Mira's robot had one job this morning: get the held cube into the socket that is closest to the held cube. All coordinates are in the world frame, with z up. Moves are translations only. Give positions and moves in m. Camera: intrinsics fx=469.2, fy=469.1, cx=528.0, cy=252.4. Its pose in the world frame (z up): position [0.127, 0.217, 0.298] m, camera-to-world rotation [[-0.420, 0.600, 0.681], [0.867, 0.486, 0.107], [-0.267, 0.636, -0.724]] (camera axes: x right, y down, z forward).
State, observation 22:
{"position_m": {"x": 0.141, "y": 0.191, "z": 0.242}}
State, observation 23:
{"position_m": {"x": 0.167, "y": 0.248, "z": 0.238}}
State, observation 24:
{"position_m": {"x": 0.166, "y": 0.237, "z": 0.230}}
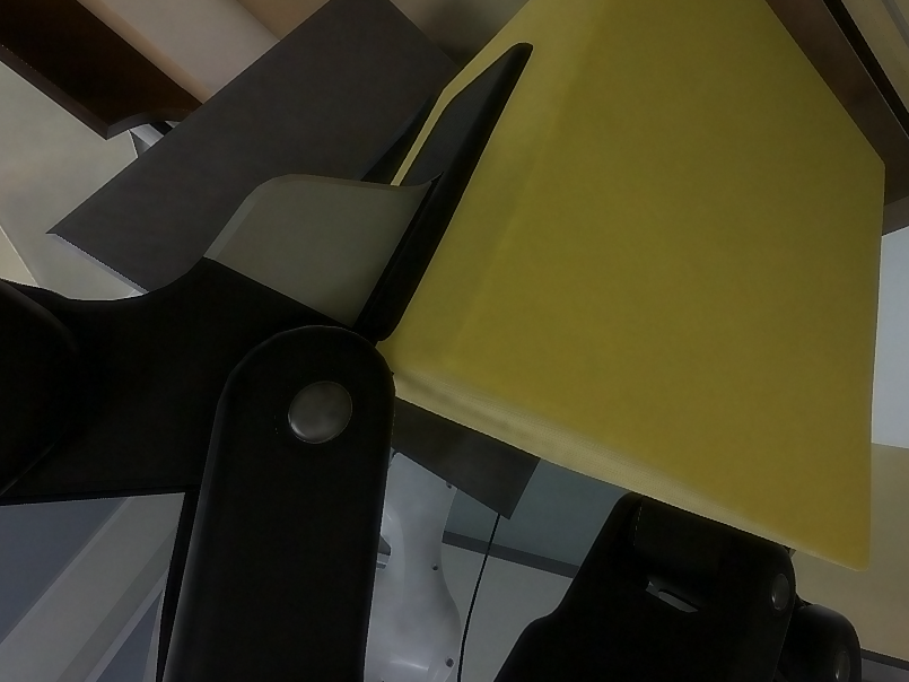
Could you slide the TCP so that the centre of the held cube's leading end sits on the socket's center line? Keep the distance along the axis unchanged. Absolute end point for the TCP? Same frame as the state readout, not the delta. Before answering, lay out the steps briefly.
Now at {"x": 0.166, "y": 0.237, "z": 0.230}
Move by {"x": -0.004, "y": -0.005, "z": -0.004}
x: 0.166 - 0.004 = 0.162
y: 0.237 - 0.005 = 0.232
z: 0.230 - 0.004 = 0.226
=> {"x": 0.162, "y": 0.232, "z": 0.226}

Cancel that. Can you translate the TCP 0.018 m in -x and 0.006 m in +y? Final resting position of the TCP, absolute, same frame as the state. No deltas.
{"x": 0.148, "y": 0.243, "z": 0.230}

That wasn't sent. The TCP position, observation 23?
{"x": 0.167, "y": 0.248, "z": 0.238}
